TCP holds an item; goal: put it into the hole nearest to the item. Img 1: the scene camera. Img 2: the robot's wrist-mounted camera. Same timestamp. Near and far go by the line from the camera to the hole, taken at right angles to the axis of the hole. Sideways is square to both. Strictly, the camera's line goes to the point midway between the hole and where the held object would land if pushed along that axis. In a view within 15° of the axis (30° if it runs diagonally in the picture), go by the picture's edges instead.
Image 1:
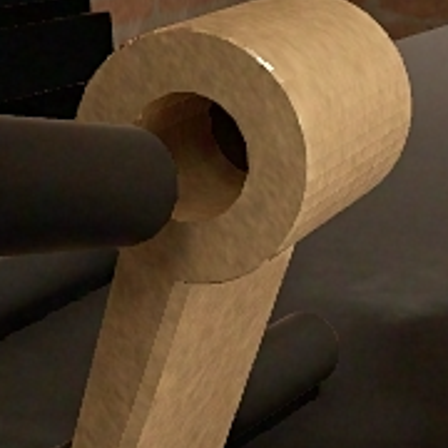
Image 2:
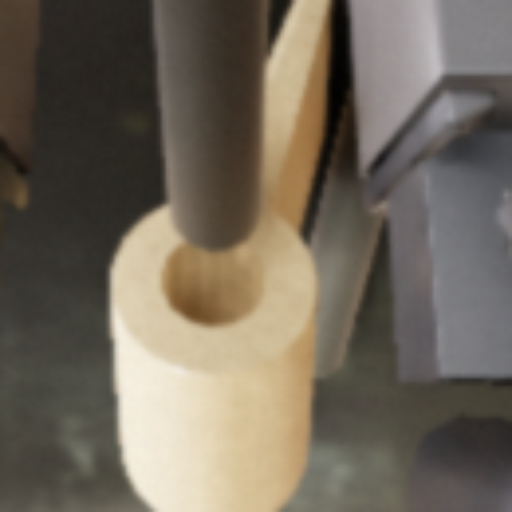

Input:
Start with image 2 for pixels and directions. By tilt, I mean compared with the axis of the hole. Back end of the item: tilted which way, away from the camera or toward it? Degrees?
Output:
Toward the camera, 12°
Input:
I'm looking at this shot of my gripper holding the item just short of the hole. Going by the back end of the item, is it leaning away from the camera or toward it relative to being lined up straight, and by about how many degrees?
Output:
Toward the camera, 12°
